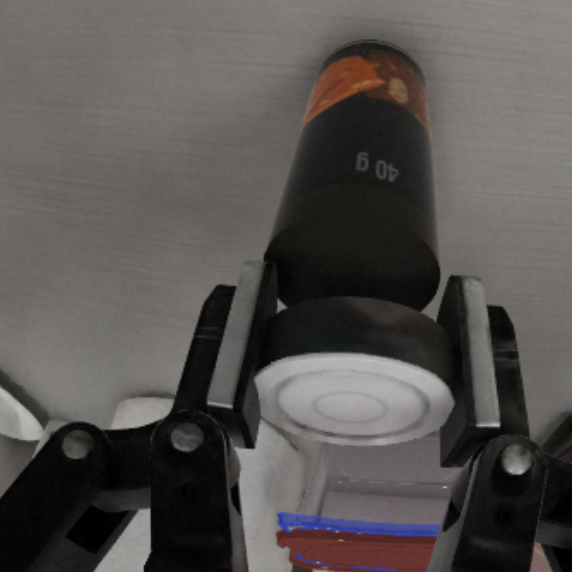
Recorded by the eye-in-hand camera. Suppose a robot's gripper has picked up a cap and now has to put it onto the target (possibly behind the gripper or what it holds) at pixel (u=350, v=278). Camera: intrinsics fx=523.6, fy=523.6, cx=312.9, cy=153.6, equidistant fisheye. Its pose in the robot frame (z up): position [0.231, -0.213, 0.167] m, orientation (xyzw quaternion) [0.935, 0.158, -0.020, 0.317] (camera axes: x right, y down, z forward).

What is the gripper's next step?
Move the cap 0.28 cm to the left and 0.37 cm toward the viewer. Then push it straight on.
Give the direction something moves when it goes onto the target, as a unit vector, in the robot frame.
[0.00, 0.00, -1.00]
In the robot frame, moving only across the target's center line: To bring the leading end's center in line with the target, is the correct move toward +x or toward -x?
-x
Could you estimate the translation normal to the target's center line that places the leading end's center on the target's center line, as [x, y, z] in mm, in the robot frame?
[-3.7, 2.8, 0.0]
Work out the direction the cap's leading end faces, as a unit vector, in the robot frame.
[-0.02, 0.01, -1.00]
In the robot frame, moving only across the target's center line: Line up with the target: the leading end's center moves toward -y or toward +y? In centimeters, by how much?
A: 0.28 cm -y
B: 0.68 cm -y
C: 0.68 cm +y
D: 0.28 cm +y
D
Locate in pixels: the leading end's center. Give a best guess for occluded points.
[355, 354]
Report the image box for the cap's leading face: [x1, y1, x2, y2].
[259, 296, 452, 397]
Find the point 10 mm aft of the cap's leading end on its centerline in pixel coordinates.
[351, 396]
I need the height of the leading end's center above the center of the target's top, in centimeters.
1.77 cm
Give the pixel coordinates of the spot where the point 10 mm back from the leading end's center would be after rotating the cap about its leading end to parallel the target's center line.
[350, 396]
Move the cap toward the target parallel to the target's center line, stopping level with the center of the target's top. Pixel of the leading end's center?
[361, 290]
